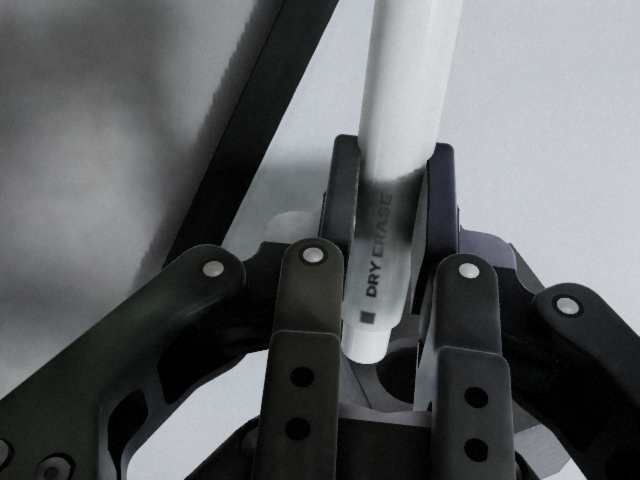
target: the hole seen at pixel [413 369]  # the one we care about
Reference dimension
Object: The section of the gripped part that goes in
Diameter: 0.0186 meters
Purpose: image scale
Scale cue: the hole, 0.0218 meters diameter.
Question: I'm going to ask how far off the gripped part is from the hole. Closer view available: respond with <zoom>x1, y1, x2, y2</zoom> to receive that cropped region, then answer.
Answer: <zoom>180, 120, 540, 480</zoom>
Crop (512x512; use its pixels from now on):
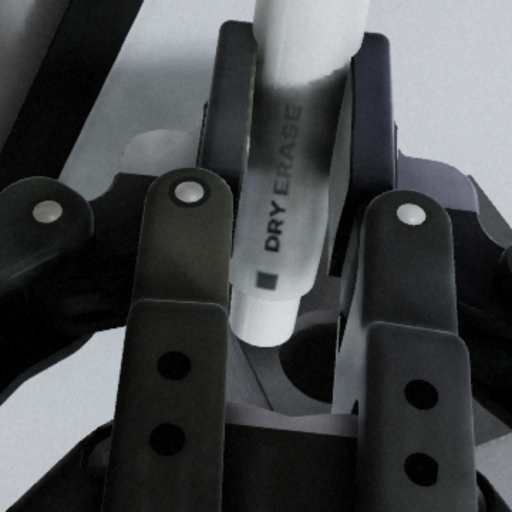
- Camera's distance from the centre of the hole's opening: 19.5 cm
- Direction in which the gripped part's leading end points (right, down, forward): [-0.09, 0.85, 0.51]
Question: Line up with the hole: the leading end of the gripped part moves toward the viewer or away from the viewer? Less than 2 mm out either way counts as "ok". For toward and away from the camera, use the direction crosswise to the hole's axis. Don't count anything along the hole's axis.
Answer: ok
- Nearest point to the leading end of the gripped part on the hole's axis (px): (333, 349)
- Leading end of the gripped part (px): (260, 327)
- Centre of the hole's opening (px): (332, 355)
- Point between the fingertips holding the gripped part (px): (298, 73)
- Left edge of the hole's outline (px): (280, 340)
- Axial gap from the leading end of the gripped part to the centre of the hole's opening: 2.2 mm
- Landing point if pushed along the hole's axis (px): (259, 333)
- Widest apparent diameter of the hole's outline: 109 px
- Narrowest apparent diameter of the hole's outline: 91 px
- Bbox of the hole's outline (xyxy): [278, 309, 385, 404]
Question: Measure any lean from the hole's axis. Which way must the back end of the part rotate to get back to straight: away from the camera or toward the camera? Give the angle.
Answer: Toward the camera, 17°
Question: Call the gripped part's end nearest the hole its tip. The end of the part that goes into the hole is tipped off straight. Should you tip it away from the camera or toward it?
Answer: away
